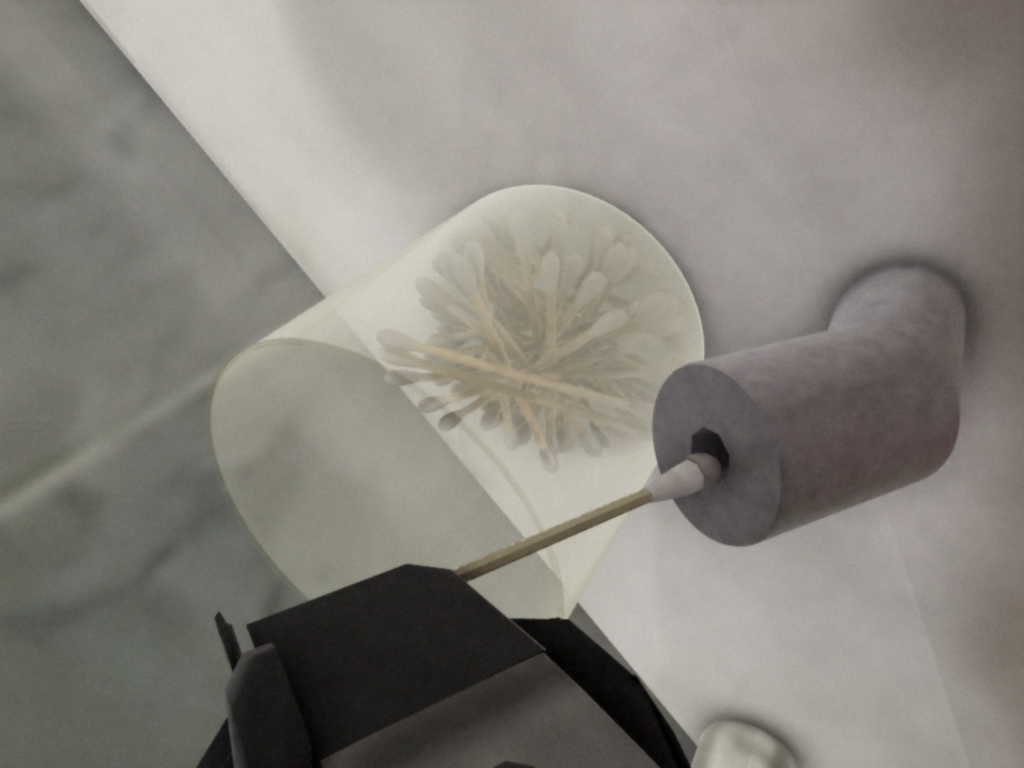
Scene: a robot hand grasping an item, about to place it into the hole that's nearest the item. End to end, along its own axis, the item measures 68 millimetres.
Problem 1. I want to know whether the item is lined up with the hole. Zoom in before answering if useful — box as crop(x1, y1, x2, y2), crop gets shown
crop(570, 330, 830, 590)
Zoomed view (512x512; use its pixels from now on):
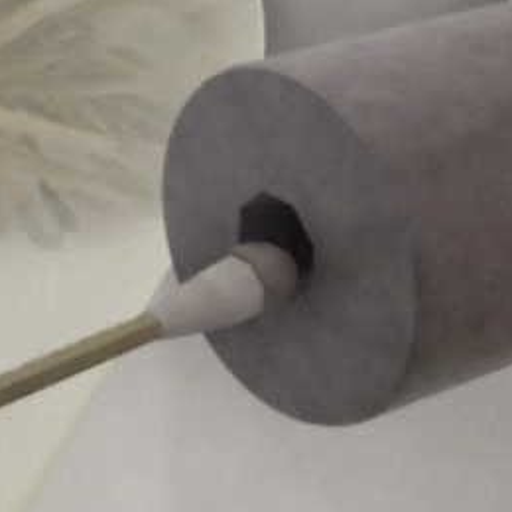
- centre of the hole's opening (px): x=274, y=246
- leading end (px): x=287, y=266
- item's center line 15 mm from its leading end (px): x=130, y=334
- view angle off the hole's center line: 52 degrees
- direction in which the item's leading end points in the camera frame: [0.85, -0.26, 0.45]

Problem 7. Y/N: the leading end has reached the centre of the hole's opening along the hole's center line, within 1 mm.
yes
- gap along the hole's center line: 0.9 mm
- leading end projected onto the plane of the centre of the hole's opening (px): x=296, y=264

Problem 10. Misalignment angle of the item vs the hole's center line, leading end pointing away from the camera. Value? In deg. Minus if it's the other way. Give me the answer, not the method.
1

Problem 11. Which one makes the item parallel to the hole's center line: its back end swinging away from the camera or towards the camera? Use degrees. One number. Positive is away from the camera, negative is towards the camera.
1

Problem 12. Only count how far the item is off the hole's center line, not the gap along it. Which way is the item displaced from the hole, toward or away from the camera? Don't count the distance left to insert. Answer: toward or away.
toward

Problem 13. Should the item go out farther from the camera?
Yes

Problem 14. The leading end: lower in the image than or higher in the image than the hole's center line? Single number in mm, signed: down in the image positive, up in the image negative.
1.7

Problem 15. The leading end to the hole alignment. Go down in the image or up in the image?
up

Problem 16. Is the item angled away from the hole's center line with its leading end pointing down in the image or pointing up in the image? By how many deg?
4 degrees up

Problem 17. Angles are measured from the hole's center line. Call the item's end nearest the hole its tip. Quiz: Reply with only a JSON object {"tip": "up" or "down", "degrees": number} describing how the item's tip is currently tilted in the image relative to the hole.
{"tip": "up", "degrees": 4}
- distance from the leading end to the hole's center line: 2.4 mm
